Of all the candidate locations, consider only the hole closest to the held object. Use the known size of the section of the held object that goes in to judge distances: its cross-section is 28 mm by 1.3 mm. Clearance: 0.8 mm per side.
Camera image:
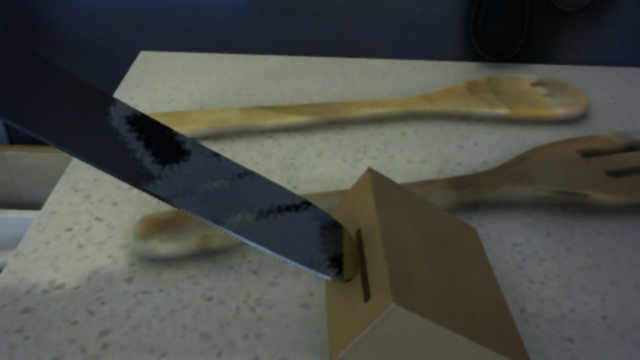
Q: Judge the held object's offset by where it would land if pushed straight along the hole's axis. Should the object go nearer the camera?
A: Yes
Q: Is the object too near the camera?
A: No
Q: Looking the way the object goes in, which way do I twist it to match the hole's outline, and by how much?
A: Counterclockwise, 3°
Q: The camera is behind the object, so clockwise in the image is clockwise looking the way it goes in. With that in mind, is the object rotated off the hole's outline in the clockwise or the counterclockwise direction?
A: It's rotated off in the clockwise direction.
